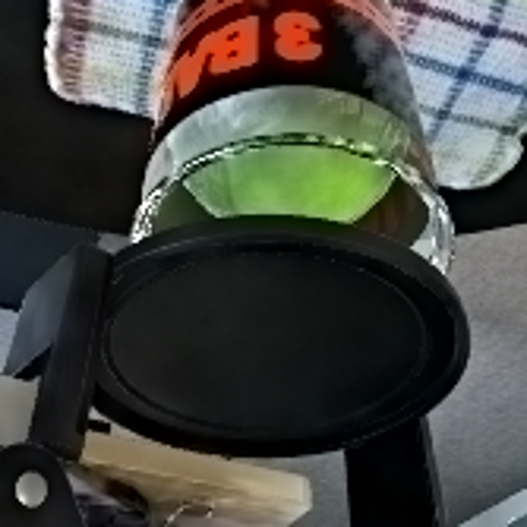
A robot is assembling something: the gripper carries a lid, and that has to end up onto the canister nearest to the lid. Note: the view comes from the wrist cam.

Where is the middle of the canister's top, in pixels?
(292, 265)
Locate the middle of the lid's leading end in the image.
(266, 347)
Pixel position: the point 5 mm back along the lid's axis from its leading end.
(266, 369)
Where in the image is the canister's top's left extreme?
(129, 268)
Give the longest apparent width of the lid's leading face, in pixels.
402 px
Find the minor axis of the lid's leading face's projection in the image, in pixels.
229 px
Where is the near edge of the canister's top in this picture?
(292, 139)
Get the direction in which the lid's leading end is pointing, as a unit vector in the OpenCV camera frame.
[-0.02, -0.70, 0.72]
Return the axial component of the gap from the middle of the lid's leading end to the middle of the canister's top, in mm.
22.6 mm
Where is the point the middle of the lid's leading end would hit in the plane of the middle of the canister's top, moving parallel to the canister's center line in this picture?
(266, 263)
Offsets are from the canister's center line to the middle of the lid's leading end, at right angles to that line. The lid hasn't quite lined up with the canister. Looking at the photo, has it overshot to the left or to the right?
It has overshot to the left.
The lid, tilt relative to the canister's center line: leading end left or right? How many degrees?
0°
